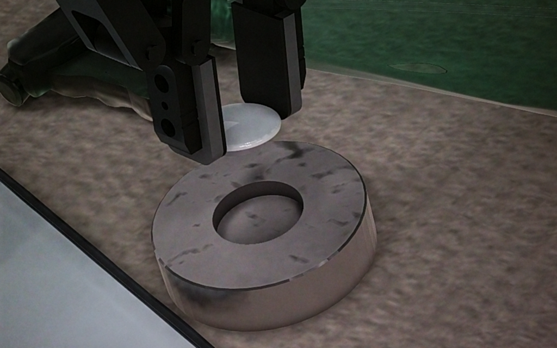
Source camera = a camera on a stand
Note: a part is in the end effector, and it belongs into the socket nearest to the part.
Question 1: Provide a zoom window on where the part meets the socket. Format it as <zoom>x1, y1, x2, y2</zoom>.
<zoom>130, 30, 360, 260</zoom>
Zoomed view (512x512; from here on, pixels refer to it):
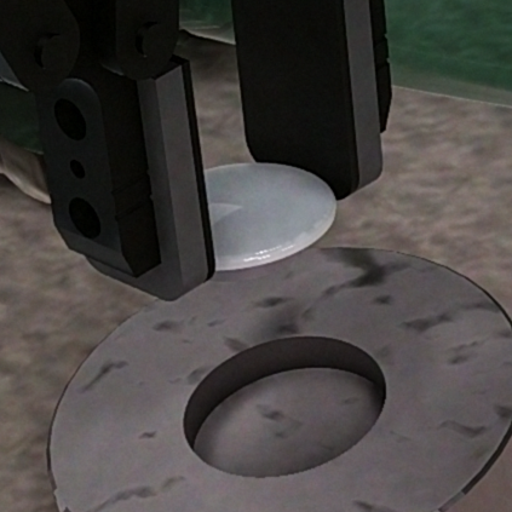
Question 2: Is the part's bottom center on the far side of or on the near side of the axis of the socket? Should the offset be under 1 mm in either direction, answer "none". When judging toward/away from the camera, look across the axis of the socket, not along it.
Far side
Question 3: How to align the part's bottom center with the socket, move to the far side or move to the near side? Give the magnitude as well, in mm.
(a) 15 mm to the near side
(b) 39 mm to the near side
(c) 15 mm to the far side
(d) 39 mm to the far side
a
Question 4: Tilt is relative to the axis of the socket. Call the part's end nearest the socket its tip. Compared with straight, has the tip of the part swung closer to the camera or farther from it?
closer
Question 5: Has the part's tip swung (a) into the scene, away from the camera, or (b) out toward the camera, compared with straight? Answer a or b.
b
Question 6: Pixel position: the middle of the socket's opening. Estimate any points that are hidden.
(284, 405)
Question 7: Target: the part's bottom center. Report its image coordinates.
(240, 249)
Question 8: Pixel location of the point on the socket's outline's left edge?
(184, 434)
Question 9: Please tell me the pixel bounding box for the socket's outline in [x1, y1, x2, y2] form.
[183, 336, 385, 477]
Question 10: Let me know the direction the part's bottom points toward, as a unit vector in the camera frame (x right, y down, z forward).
[0.12, 0.86, 0.49]
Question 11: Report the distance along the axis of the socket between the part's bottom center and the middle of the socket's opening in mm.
18 mm
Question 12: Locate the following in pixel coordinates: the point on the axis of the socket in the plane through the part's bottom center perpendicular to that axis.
(257, 313)
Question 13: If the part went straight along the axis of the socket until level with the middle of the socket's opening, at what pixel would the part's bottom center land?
(266, 340)
